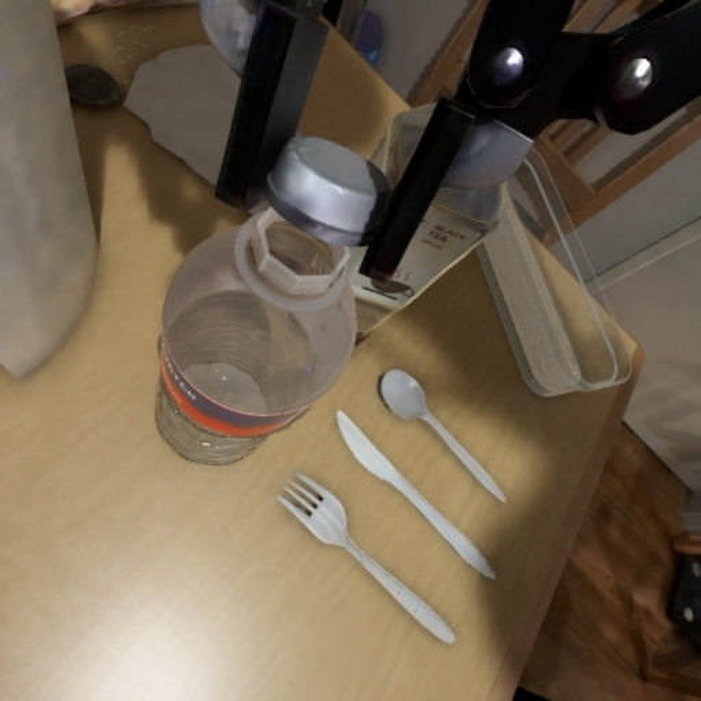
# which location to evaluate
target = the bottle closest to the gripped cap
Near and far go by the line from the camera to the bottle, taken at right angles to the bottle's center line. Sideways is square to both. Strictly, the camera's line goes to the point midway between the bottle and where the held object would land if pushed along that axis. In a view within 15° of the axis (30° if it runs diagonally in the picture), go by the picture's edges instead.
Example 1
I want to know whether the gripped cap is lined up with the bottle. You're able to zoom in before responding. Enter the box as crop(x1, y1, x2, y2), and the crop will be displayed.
crop(200, 140, 400, 340)
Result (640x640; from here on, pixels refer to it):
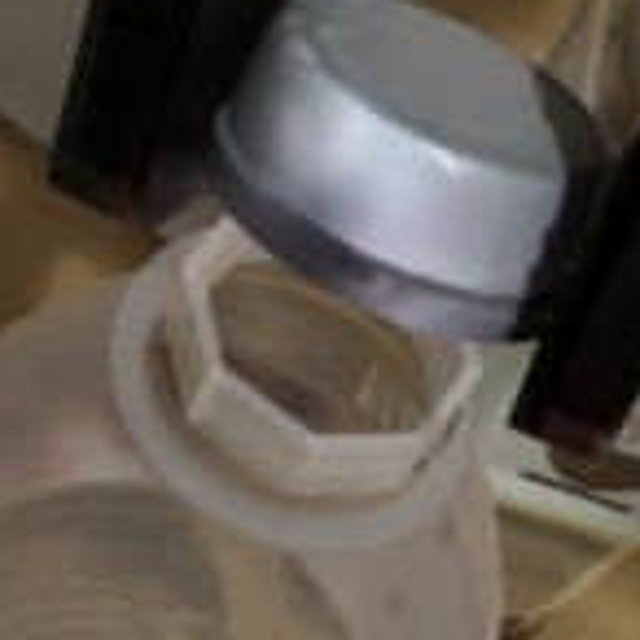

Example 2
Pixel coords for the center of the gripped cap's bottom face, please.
[398, 222]

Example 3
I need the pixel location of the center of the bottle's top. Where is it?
[338, 316]

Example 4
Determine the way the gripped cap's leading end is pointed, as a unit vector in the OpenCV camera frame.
[-0.39, 0.68, 0.62]

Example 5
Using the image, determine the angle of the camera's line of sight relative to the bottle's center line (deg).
39

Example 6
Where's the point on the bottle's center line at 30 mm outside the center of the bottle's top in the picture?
[490, 32]

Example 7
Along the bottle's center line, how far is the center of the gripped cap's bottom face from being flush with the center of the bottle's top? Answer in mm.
7.4 mm

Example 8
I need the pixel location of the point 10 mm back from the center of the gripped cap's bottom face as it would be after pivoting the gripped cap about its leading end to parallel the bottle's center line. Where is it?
[447, 132]

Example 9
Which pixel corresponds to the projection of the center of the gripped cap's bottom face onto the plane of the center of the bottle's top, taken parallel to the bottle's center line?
[366, 280]

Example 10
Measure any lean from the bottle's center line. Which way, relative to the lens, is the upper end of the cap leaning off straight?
Away from the lens

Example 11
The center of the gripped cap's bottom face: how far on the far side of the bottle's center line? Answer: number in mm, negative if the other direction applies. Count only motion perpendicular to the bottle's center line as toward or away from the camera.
4.6

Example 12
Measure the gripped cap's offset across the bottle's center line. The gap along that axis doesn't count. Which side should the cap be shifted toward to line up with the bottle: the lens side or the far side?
the lens side
